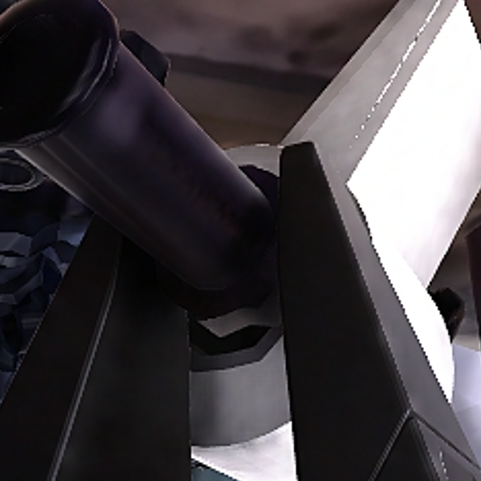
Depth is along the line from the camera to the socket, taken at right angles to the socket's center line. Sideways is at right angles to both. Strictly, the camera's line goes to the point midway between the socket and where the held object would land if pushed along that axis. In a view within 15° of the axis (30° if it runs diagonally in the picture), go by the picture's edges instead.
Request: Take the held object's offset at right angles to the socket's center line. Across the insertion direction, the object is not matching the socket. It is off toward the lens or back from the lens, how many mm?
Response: Toward the lens, 9.5 mm.

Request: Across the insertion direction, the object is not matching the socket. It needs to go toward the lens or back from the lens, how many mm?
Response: Back from the lens, 9.5 mm.

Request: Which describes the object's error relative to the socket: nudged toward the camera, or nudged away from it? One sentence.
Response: It's nudged toward the camera.
